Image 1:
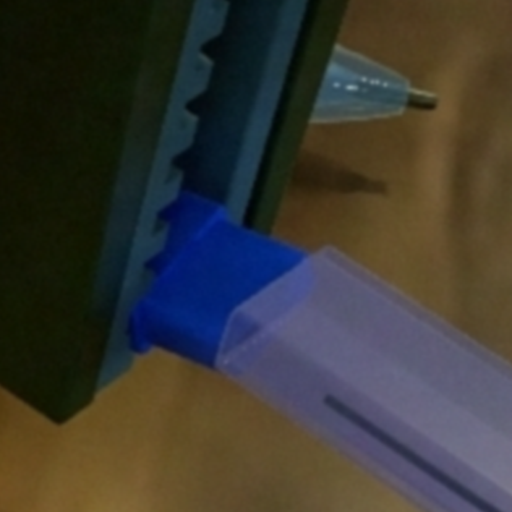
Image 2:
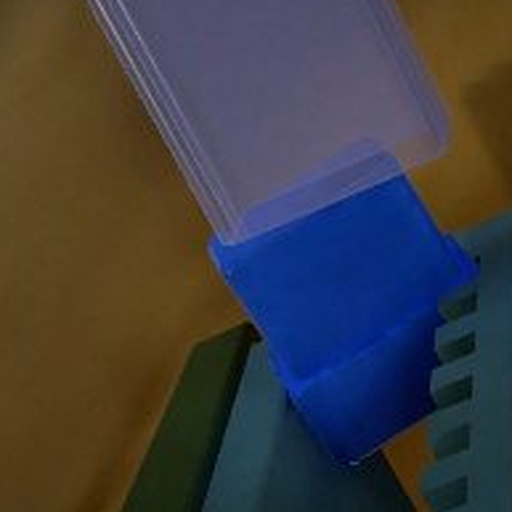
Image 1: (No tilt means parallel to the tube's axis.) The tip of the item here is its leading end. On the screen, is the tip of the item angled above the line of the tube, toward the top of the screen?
Yes

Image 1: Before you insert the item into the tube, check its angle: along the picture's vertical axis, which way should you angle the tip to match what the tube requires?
Down

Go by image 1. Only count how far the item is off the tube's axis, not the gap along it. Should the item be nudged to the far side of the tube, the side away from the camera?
No

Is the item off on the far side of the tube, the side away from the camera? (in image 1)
Yes

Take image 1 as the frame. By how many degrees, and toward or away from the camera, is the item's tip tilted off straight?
8 degrees, toward the camera.

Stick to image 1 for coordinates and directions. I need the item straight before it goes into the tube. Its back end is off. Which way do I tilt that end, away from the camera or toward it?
Toward the camera.

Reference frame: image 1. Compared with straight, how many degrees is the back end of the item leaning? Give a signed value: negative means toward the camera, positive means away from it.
+8°
